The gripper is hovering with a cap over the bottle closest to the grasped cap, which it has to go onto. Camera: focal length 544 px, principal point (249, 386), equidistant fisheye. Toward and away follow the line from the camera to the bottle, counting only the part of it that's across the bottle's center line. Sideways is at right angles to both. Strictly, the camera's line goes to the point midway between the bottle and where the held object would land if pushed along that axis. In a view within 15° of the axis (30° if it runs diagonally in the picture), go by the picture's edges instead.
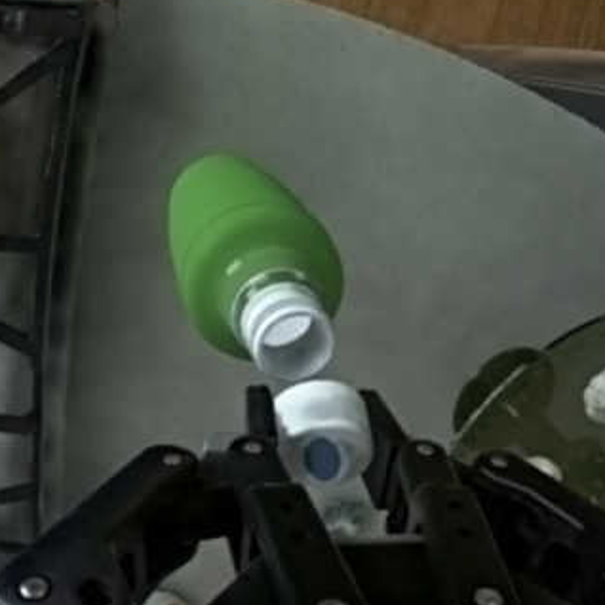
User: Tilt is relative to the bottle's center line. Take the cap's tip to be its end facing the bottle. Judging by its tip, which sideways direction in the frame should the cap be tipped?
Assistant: Left

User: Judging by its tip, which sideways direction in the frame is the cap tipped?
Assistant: Right

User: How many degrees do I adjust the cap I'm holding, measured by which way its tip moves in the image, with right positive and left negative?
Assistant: -12.4°

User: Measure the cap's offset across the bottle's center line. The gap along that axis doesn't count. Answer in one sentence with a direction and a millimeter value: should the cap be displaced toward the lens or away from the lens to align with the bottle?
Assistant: It should be displaced 15.0 mm toward the lens.

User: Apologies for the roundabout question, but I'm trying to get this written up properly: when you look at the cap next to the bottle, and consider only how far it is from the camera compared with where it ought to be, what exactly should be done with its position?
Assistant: Move it closer to the camera

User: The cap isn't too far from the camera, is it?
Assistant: Yes, it is.

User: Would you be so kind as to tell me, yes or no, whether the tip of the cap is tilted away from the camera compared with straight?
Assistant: No
